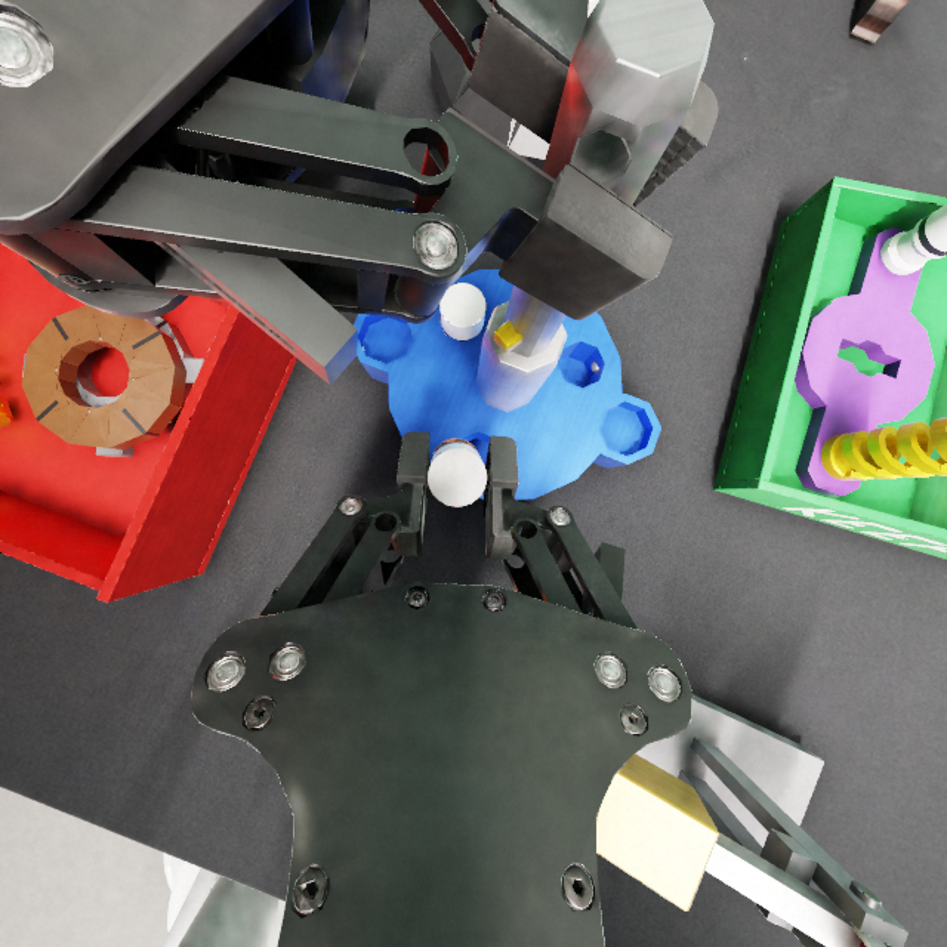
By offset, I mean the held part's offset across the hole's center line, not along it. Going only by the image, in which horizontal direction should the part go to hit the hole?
Rightward
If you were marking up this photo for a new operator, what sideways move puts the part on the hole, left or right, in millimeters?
Right, 9 mm
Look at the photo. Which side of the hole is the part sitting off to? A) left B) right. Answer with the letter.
A
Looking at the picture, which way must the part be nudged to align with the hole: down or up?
Up
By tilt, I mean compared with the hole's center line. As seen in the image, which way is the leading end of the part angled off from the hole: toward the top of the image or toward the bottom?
top
